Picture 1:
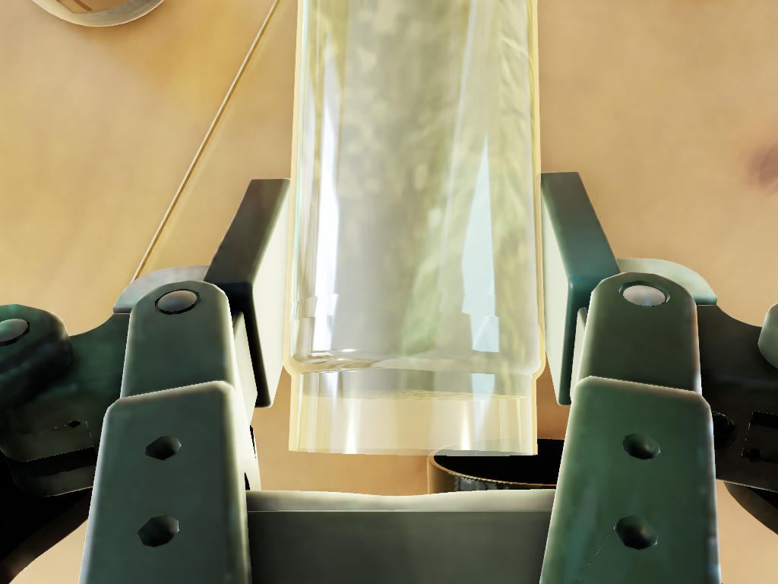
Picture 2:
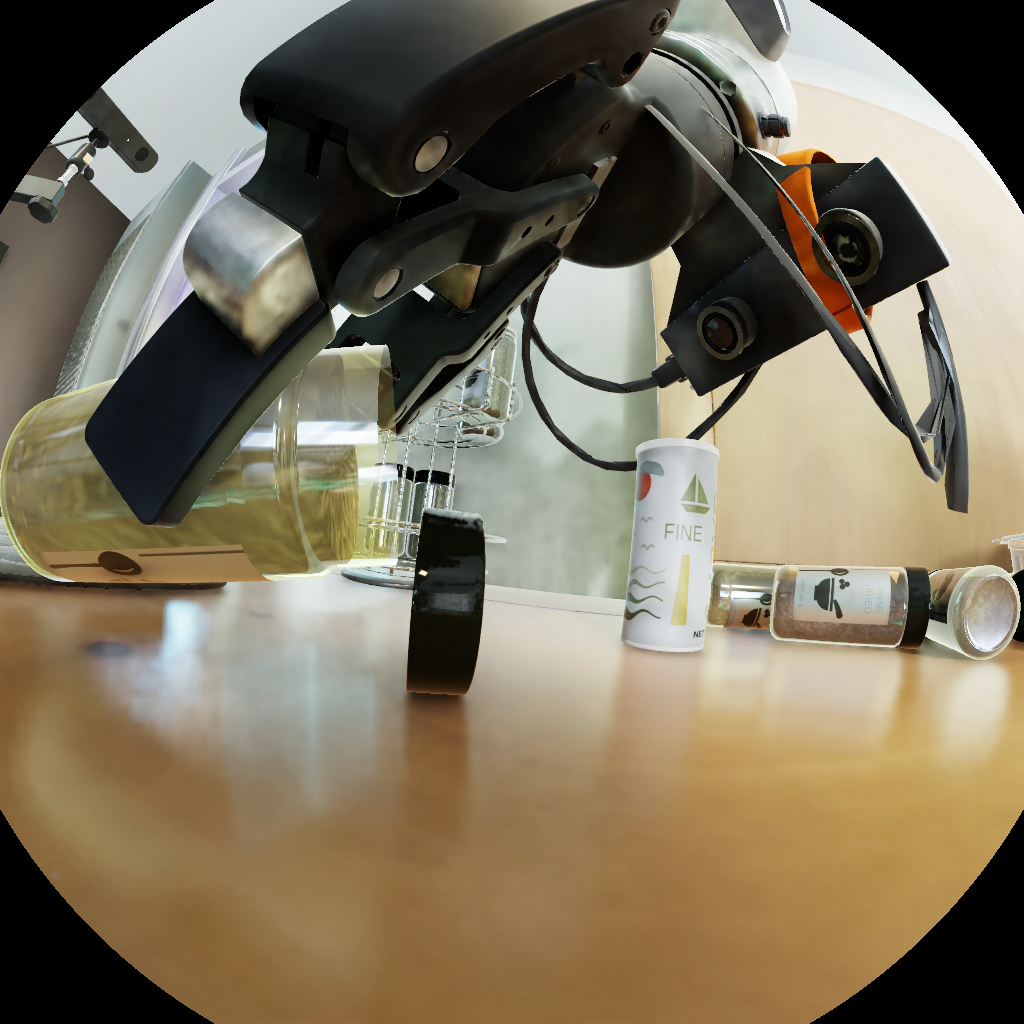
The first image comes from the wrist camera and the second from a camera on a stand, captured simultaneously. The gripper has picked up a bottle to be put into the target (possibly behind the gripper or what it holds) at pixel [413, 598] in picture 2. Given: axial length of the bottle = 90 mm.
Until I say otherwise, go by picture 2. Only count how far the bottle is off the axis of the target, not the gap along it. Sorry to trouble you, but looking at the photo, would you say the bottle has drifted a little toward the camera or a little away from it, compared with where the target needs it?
toward

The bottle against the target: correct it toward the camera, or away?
away

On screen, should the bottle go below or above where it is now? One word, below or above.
below

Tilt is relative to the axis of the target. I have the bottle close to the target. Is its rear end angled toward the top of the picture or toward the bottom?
Bottom

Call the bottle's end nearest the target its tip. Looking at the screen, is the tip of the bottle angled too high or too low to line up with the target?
Too high

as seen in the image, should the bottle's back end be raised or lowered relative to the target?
it should be raised.
